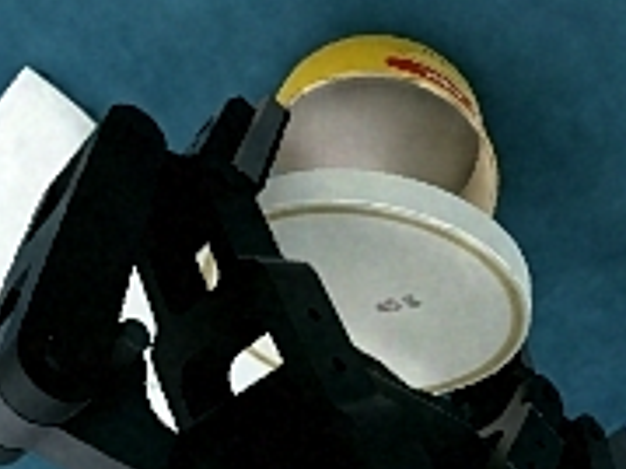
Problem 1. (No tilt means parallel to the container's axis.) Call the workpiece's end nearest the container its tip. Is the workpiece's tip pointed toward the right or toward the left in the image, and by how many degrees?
Toward the right, 4.4°
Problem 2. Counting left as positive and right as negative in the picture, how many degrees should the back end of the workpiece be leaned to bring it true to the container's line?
-4.4°
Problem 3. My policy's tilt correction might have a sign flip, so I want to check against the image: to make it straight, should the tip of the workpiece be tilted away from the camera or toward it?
The tip should be tilted away from the camera.
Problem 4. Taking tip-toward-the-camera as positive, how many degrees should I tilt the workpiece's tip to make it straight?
-17.4 degrees
